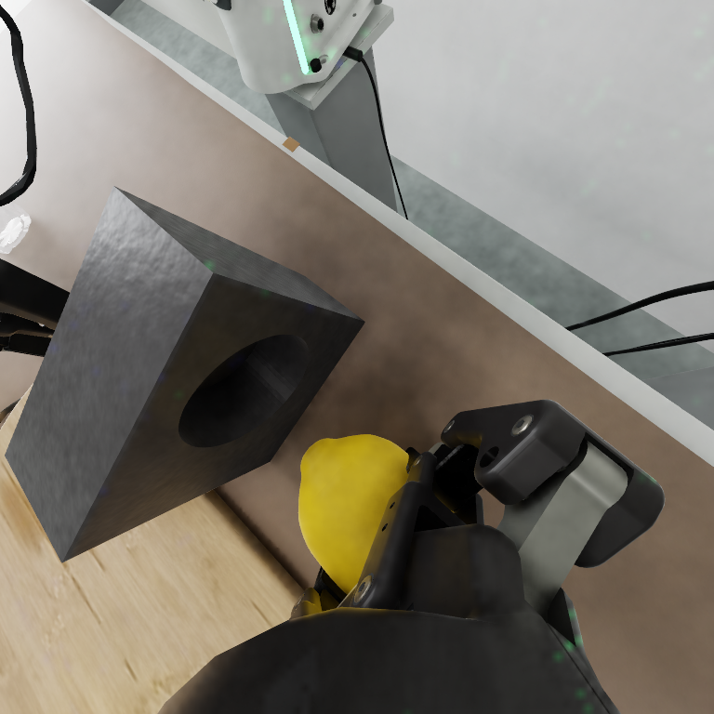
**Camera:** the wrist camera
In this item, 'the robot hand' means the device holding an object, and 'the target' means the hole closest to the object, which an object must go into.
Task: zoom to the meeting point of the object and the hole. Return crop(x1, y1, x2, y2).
crop(80, 270, 430, 620)
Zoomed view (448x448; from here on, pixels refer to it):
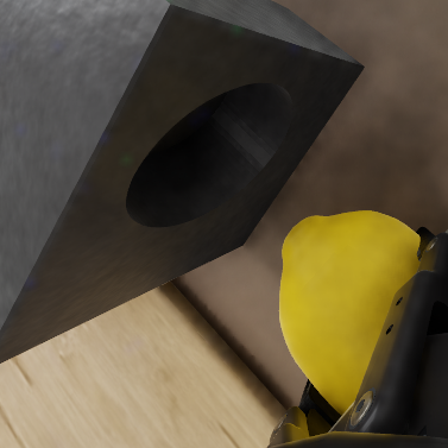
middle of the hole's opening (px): (223, 158)
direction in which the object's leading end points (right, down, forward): [-0.72, -0.67, 0.15]
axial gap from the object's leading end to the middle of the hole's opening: 3.04 cm
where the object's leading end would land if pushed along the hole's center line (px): (243, 176)
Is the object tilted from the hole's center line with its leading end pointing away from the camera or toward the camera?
toward
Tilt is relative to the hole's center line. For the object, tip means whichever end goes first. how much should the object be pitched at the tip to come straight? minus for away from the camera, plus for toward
-10°
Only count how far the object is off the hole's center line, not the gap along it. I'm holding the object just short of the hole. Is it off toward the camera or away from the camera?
It's off away from the camera.
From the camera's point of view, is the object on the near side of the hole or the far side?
The far side.
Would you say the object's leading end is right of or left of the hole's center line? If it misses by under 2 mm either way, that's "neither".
neither
